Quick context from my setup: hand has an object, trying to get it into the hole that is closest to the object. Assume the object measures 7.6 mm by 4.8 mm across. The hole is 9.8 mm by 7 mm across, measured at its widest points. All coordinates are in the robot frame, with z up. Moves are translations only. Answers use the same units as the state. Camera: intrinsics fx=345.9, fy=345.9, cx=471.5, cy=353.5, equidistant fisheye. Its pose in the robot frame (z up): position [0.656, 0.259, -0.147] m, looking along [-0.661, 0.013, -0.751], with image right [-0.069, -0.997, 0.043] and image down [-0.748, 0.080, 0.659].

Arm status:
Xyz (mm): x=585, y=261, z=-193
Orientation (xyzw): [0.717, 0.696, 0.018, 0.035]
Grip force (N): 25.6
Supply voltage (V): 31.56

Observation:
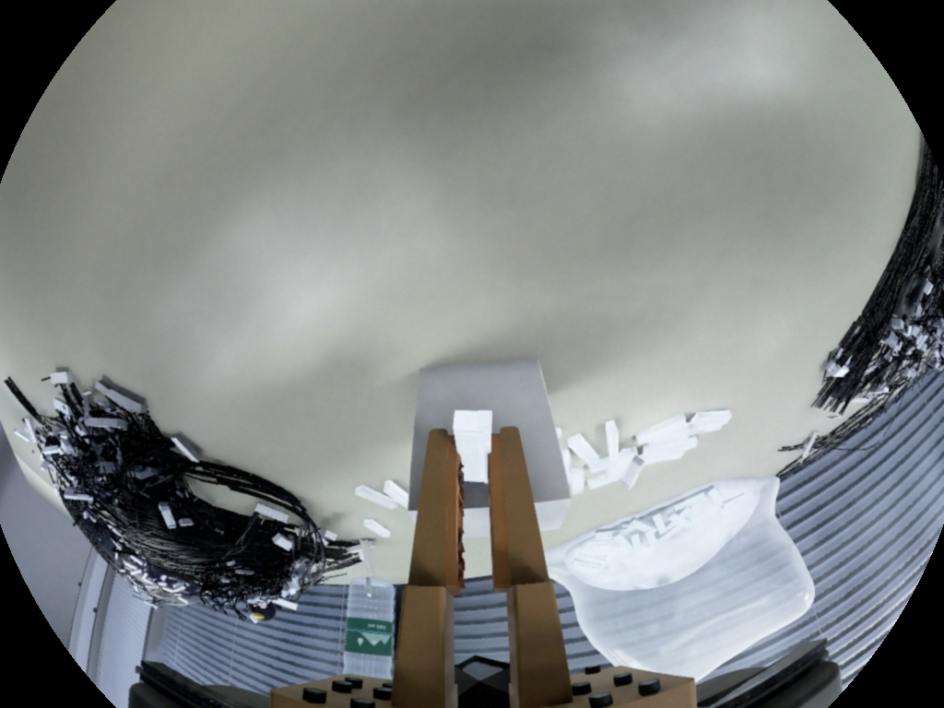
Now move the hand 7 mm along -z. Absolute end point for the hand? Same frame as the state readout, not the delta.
x=585, y=261, z=-200

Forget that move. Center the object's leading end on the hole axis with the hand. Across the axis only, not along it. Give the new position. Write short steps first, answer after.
Now at x=585, y=261, z=-193
Move by x=0, y=2, z=-3
x: 585 + 0 = 585
y: 261 + 2 = 263
z: -193 - 3 = -196
=> x=585, y=263, z=-196
